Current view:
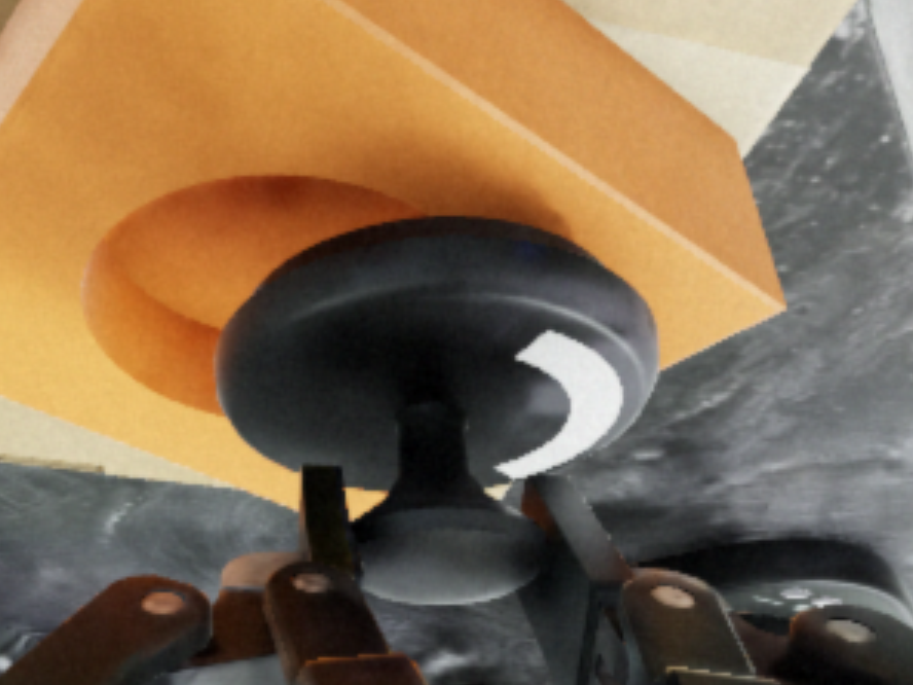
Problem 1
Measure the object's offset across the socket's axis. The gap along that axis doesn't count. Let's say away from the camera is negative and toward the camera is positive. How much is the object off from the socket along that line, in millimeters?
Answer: +4 mm
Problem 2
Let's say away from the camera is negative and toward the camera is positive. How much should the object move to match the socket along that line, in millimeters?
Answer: -4 mm
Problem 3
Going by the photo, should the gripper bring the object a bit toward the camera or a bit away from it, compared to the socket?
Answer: A bit away from the camera, 4 mm.
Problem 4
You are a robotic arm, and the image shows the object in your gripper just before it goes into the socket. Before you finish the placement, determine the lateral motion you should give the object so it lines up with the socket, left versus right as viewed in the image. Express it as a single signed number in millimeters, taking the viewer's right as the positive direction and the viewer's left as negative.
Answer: -27 mm
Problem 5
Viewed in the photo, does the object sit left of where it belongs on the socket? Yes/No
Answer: No
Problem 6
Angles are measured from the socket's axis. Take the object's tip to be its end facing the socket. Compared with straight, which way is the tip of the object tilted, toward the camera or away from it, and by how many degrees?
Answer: Toward the camera, 3°
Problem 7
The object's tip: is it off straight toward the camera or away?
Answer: Toward, by 3°.
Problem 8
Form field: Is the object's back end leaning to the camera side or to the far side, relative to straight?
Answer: The back end leans 3° to the far side.
